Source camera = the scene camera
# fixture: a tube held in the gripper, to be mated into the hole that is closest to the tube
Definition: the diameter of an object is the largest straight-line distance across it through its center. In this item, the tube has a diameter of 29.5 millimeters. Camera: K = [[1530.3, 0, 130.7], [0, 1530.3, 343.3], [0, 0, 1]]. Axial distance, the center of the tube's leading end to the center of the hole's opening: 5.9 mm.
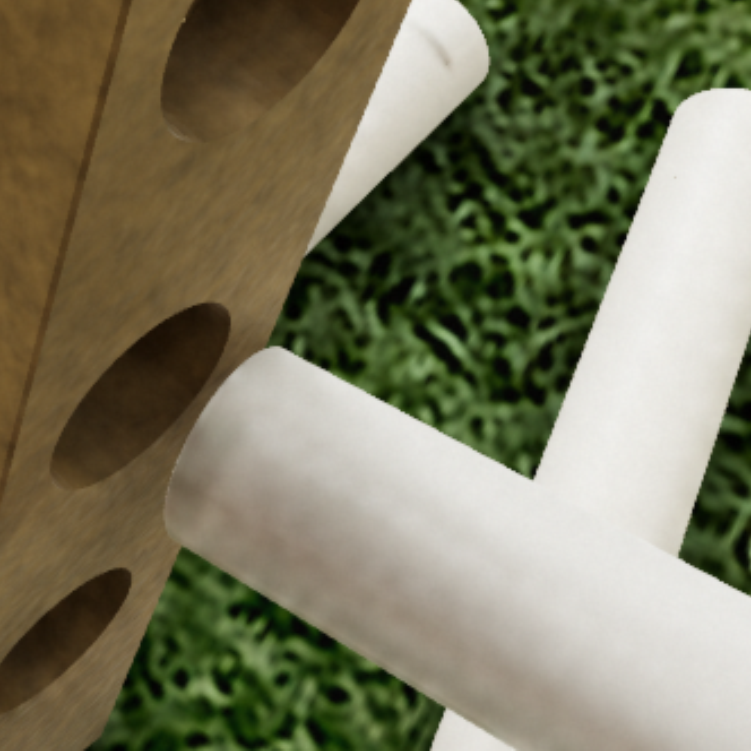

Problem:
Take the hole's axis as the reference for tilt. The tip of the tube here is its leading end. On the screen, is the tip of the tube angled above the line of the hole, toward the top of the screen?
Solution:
No
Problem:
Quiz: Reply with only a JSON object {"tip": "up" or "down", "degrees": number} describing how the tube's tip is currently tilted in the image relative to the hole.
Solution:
{"tip": "down", "degrees": 13}
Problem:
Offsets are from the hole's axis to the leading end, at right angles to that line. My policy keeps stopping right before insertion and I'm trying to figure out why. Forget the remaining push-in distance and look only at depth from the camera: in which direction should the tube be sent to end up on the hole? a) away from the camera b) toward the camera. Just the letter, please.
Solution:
b
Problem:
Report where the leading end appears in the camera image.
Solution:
x=227, y=443
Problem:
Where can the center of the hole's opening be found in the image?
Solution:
x=142, y=398
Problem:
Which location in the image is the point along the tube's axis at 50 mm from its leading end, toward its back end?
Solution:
x=567, y=638
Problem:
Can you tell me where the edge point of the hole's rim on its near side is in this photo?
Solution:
x=108, y=367
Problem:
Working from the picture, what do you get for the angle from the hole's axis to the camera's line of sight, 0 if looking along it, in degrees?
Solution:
70°
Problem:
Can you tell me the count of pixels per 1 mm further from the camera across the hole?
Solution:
2.8
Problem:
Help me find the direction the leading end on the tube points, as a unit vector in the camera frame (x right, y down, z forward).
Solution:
[-0.80, -0.44, 0.41]
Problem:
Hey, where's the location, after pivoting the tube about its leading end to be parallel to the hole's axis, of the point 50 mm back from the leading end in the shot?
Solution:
x=515, y=713
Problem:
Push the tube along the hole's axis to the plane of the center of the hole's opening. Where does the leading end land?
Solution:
x=197, y=415
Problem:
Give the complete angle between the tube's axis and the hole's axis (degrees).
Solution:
13°
